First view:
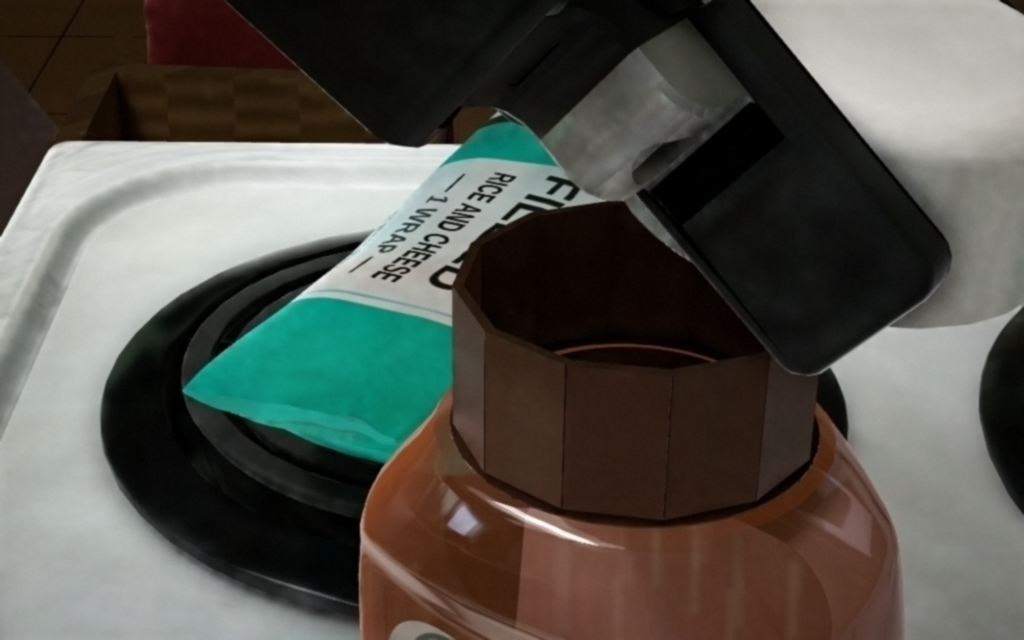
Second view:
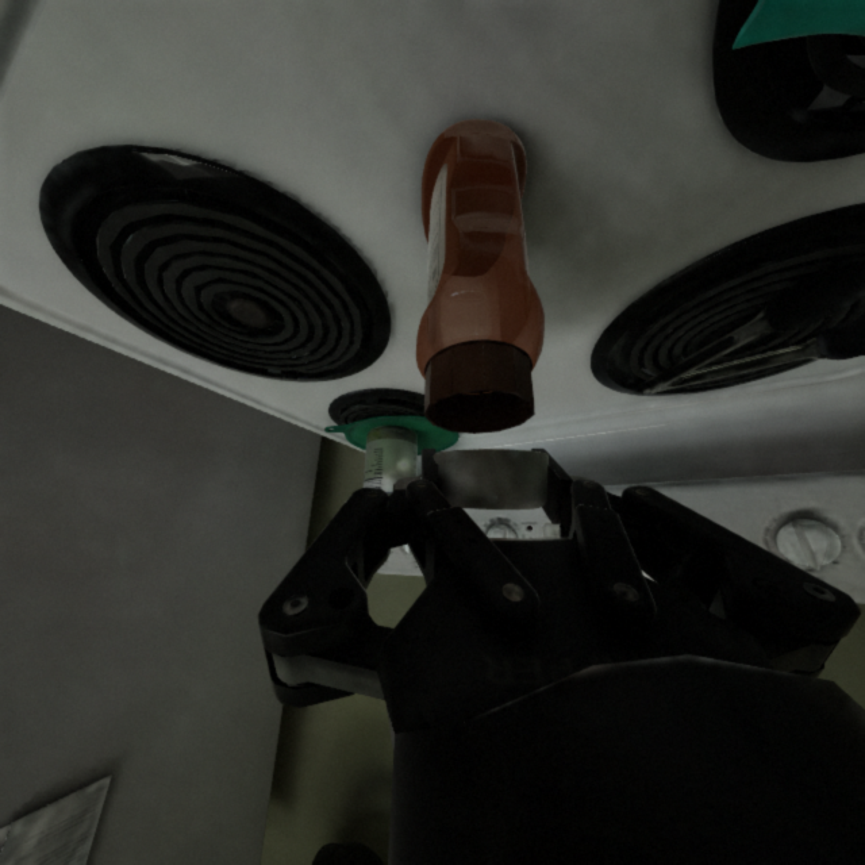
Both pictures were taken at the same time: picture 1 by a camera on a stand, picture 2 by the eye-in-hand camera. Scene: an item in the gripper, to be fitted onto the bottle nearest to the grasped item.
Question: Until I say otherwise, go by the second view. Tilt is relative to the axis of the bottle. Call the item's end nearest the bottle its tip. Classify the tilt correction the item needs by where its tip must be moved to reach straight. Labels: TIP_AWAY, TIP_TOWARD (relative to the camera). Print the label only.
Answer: TIP_AWAY
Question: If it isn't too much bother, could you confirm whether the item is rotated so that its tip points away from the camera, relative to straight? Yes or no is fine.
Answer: No
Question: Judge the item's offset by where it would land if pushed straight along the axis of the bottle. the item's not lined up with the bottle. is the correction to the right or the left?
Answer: to the left
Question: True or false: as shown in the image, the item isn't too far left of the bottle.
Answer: True
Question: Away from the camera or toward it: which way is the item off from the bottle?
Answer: away
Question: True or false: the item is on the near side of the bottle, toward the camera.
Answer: False
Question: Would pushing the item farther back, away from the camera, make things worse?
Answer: Yes
